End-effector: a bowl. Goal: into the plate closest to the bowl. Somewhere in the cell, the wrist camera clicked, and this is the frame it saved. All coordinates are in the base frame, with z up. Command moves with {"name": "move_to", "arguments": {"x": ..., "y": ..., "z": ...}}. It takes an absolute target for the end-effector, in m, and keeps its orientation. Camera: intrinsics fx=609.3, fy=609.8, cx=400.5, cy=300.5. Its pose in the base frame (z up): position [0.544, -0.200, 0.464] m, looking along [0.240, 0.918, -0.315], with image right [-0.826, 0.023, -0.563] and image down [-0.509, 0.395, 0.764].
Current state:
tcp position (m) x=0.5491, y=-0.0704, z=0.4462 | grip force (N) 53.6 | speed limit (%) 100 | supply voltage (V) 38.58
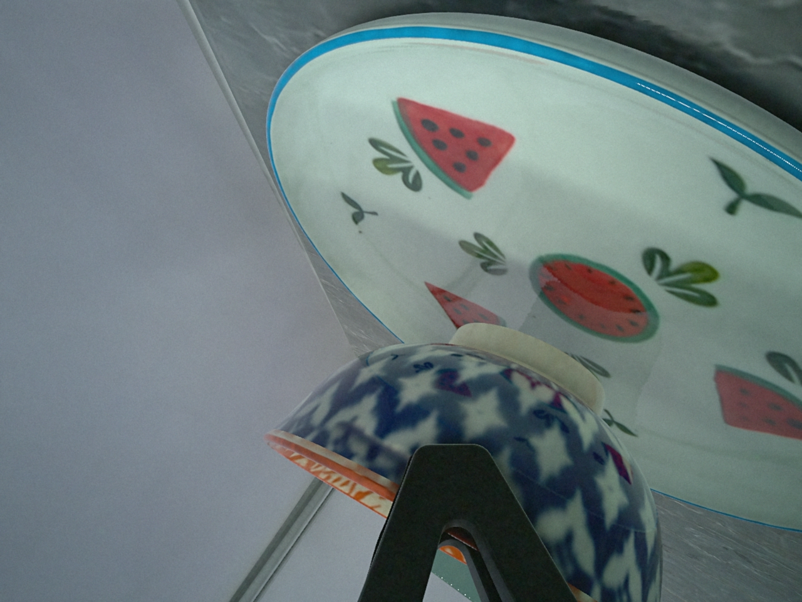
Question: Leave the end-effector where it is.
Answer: {"name": "move_to", "arguments": {"x": 0.5491, "y": -0.0704, "z": 0.4462}}
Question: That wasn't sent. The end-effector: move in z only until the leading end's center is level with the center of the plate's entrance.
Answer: {"name": "move_to", "arguments": {"x": 0.5491, "y": -0.0704, "z": 0.4388}}
